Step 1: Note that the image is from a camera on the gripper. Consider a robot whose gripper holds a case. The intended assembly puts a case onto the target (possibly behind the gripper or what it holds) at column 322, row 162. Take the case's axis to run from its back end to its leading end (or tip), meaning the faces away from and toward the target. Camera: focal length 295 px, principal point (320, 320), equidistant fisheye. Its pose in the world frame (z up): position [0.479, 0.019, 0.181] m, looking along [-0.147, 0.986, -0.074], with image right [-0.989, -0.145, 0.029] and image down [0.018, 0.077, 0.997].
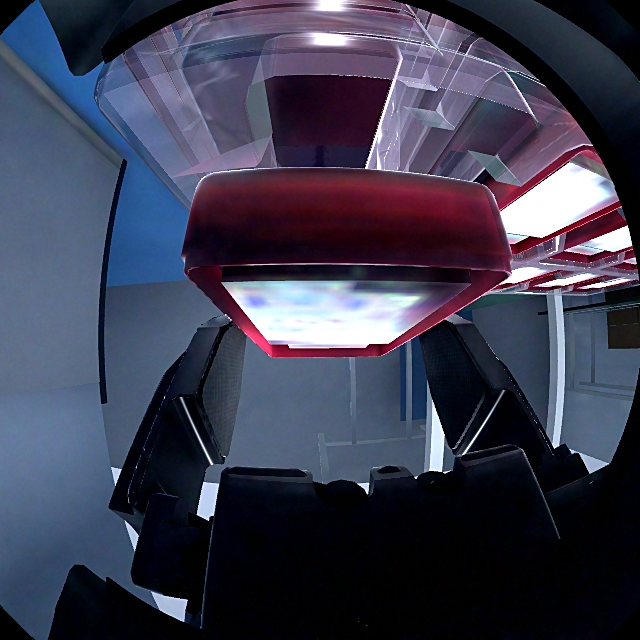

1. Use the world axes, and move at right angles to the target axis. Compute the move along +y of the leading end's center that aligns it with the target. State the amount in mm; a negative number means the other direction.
0
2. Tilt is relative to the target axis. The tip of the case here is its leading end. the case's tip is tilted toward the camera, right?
no
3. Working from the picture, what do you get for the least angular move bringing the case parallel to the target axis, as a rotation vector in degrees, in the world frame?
[-10, -2, 0]
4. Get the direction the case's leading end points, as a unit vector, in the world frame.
[-0.04, 0.17, -0.98]
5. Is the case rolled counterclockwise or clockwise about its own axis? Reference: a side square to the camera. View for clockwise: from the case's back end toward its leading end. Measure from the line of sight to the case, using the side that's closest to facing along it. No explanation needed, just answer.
clockwise
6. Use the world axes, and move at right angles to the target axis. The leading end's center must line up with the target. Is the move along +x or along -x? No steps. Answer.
+x
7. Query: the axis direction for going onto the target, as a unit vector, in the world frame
[0.00, 0.00, -1.00]
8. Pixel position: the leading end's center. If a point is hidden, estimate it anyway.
(333, 281)
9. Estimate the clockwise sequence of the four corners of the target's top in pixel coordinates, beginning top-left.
(255, 46), (406, 51), (351, 217), (286, 218)
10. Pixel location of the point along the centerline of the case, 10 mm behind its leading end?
(334, 309)
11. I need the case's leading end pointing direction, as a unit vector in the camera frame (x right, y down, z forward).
[-0.01, -0.97, 0.25]
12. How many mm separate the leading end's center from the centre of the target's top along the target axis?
49 mm
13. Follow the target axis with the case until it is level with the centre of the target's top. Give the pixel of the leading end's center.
(328, 162)
